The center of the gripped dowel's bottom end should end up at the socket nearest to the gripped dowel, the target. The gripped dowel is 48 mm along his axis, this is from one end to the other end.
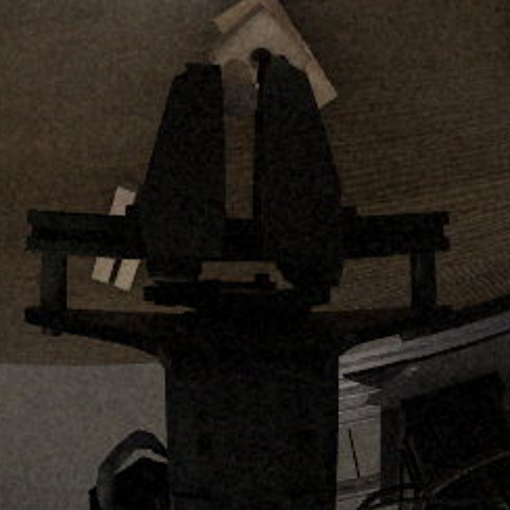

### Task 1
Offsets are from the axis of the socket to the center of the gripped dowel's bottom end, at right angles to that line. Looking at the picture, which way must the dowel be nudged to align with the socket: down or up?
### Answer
Down

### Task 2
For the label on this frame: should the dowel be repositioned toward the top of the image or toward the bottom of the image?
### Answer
Bottom

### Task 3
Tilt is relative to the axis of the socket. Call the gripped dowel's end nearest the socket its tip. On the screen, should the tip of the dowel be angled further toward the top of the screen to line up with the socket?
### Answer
Yes

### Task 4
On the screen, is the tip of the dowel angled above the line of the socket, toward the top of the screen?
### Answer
No

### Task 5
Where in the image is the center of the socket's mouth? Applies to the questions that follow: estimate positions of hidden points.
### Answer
[261, 59]

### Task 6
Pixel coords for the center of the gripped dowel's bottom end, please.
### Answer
[235, 71]

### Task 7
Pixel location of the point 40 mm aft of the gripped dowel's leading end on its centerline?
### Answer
[239, 95]

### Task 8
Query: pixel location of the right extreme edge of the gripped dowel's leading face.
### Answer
[249, 71]

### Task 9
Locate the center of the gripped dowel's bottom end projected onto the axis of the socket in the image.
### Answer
[266, 76]

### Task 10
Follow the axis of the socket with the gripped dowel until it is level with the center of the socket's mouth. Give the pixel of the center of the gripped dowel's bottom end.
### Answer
[234, 55]
